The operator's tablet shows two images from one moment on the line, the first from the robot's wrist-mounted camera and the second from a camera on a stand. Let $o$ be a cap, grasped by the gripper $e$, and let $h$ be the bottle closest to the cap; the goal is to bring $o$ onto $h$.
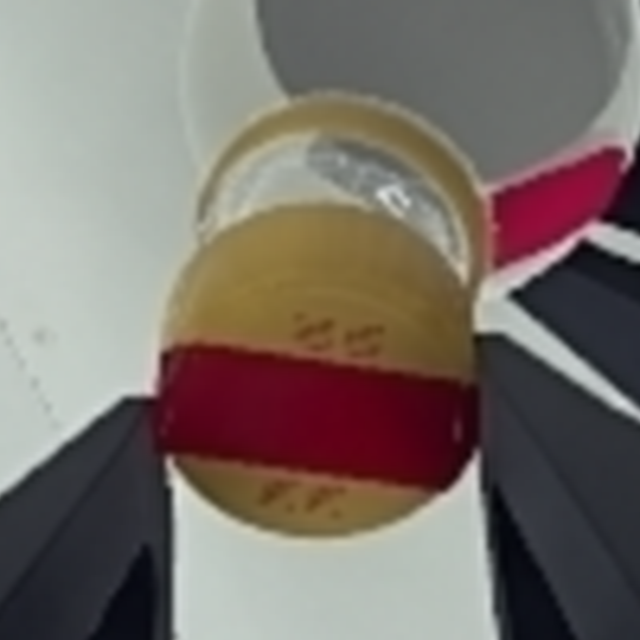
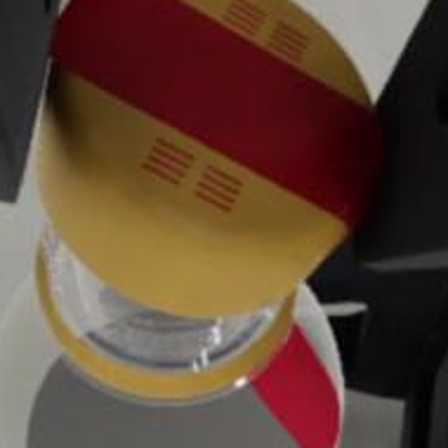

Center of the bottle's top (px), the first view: (309, 312)
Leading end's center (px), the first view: (318, 340)
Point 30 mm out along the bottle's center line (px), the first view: (229, 498)
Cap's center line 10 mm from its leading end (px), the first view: (319, 401)
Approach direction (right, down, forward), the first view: [0.28, -0.55, 0.79]
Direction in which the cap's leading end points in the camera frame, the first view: [0.06, -0.56, 0.82]
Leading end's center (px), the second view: (193, 177)
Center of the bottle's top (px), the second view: (170, 207)
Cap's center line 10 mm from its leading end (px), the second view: (222, 118)
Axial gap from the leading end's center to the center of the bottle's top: 5.5 mm
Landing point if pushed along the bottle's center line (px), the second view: (191, 208)
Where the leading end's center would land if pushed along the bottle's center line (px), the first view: (330, 310)
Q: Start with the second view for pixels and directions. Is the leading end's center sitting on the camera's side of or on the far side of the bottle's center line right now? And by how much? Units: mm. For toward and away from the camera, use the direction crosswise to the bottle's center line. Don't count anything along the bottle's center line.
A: Far side, 0.1 mm
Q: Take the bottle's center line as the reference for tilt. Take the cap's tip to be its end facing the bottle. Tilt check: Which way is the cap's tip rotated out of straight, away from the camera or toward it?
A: The tip is rotated 2.4° away from the camera.
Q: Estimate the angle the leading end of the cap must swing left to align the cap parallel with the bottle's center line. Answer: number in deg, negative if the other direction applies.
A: -12.6
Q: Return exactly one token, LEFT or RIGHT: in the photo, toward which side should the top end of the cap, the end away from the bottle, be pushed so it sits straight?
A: LEFT
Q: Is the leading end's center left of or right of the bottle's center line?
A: Right
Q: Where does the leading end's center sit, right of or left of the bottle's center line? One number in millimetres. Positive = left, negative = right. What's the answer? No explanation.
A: -2.2
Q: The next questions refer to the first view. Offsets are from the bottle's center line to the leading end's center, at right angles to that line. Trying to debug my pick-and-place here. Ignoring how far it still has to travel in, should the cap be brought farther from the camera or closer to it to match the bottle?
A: Farther
